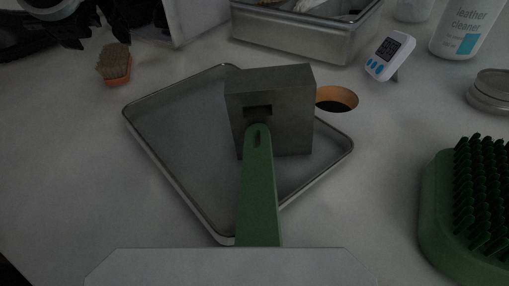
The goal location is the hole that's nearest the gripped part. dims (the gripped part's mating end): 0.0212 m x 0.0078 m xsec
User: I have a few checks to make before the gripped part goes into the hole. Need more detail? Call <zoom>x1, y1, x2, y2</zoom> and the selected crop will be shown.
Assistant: <zoom>210, 90, 320, 200</zoom>
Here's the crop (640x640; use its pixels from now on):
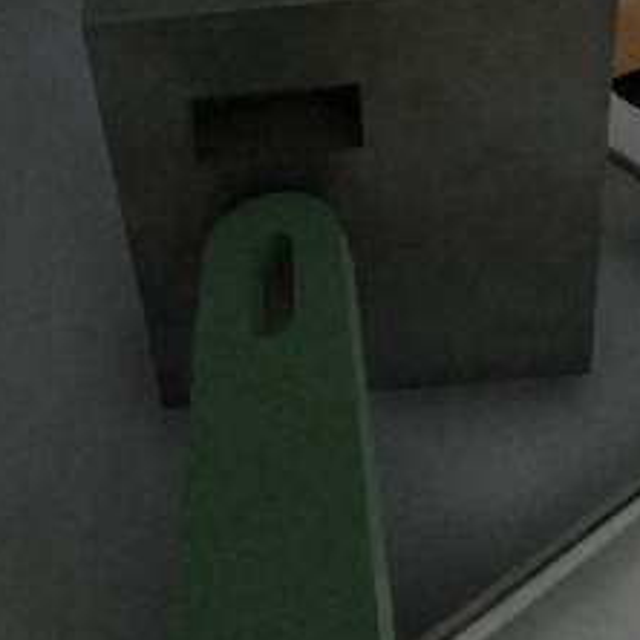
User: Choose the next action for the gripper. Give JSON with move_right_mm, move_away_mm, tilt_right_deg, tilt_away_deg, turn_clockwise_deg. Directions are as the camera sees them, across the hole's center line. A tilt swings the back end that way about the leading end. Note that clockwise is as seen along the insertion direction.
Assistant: {"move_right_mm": 0.2, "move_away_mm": -14.7, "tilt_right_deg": 2, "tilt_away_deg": -5, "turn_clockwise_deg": 11}
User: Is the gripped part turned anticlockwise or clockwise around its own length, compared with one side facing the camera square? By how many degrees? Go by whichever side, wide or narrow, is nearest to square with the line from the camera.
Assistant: Anticlockwise, 16°
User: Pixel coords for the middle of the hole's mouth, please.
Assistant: (275, 123)
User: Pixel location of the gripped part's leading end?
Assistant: (277, 210)
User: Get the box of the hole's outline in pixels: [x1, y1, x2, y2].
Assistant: [182, 82, 365, 164]
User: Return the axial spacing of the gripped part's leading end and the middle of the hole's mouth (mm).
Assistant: 2 mm
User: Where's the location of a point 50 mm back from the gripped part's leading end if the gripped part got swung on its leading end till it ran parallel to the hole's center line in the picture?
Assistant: (289, 463)
